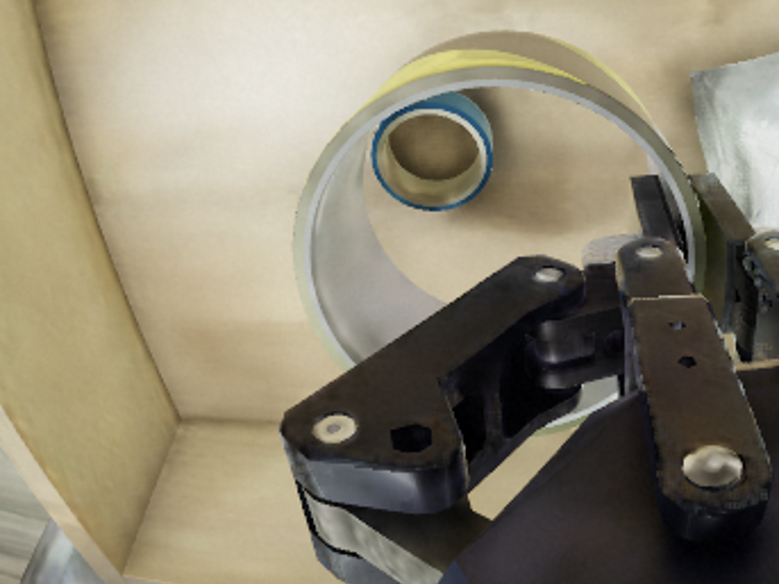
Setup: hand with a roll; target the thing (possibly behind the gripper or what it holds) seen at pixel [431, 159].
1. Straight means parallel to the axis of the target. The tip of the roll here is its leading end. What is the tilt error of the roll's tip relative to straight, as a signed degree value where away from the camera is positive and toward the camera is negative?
+11°

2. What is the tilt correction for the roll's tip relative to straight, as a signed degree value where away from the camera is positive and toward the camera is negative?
-11°

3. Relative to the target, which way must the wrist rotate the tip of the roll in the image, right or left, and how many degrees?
Left, 4 degrees

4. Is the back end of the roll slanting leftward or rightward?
It slants leftward.

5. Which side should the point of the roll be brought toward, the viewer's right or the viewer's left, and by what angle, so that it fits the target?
The viewer's left, 4°

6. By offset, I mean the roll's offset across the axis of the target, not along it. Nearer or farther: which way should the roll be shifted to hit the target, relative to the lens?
Nearer

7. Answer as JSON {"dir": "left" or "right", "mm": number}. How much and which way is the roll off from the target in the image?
{"dir": "right", "mm": 21}

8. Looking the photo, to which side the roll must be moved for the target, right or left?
Left
